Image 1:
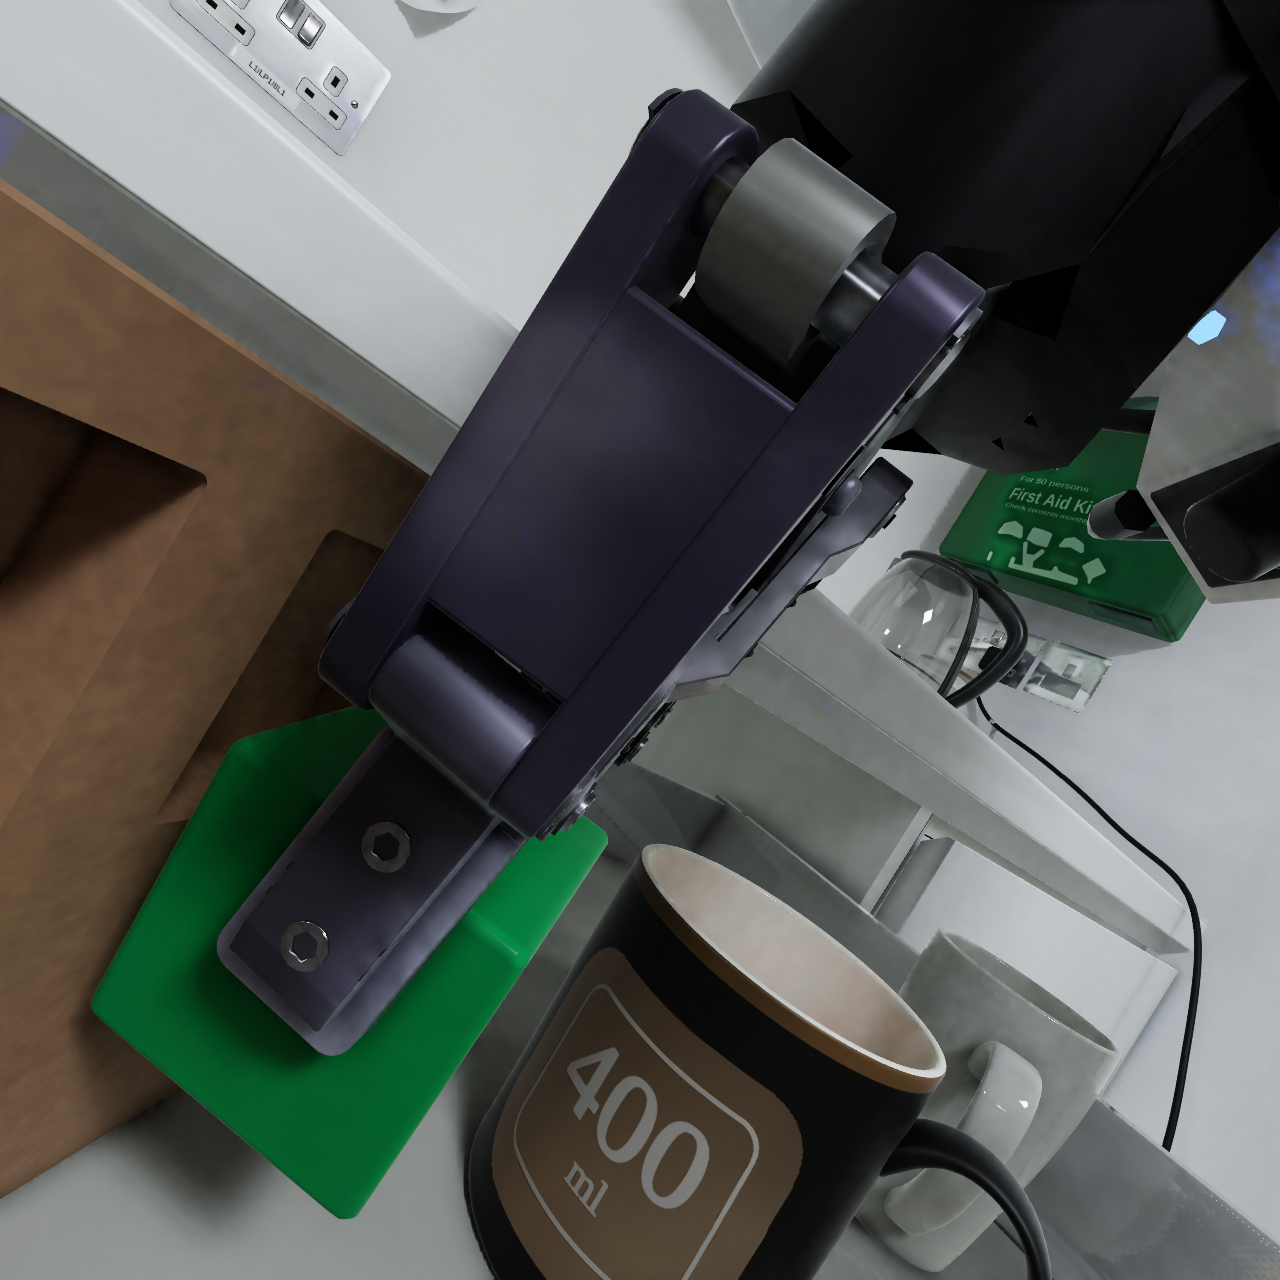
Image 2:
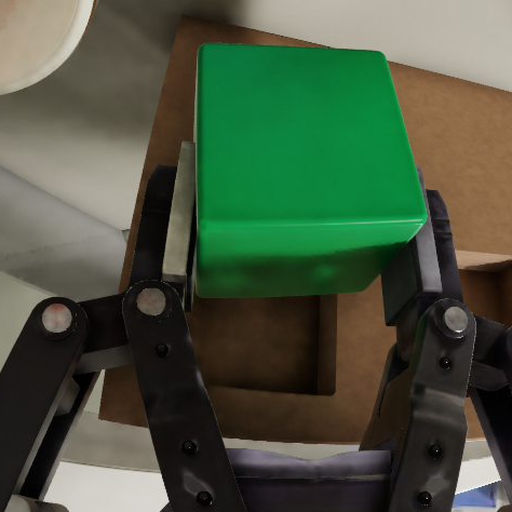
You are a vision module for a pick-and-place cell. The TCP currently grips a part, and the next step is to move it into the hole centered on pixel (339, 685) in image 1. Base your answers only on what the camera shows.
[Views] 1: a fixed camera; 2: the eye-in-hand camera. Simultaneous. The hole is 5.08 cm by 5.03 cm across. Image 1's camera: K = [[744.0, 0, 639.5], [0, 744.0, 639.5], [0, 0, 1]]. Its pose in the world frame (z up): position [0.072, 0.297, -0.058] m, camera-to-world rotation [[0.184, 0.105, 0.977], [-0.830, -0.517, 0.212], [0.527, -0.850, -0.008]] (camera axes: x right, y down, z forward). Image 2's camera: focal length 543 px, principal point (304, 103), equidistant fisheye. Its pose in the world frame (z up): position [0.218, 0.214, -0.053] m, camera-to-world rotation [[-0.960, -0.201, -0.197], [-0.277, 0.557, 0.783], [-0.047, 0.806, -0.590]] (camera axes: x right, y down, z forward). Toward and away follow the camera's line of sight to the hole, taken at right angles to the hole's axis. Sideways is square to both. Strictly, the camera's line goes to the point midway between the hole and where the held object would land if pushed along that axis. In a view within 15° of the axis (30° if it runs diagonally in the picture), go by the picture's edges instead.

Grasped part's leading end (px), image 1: (269, 823)
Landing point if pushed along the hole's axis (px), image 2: (272, 224)
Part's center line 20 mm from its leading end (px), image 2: (285, 187)
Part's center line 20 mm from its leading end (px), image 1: (359, 892)

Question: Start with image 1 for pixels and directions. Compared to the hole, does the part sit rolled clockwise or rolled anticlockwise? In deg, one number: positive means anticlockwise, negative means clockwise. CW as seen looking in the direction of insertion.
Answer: 8.5

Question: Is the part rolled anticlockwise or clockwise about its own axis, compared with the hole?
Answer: Anticlockwise
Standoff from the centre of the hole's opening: 0.4 cm
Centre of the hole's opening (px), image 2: (254, 303)
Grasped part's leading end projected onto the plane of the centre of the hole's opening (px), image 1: (251, 809)
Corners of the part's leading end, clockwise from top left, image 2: (193, 149), (341, 150), (365, 293), (195, 300)
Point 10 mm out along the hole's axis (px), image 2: (261, 294)

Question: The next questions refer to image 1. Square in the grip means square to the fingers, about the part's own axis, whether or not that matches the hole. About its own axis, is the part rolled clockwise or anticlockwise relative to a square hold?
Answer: Anticlockwise
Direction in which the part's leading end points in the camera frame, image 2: [-0.18, 0.60, 0.78]
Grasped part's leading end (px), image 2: (275, 219)

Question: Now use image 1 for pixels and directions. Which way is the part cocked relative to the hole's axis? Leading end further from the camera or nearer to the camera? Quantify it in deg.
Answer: 6.1° nearer

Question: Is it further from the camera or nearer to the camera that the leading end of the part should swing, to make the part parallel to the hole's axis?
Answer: Further
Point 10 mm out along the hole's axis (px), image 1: (382, 715)
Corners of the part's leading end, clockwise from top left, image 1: (230, 735), (408, 686), (293, 879), (77, 1011)
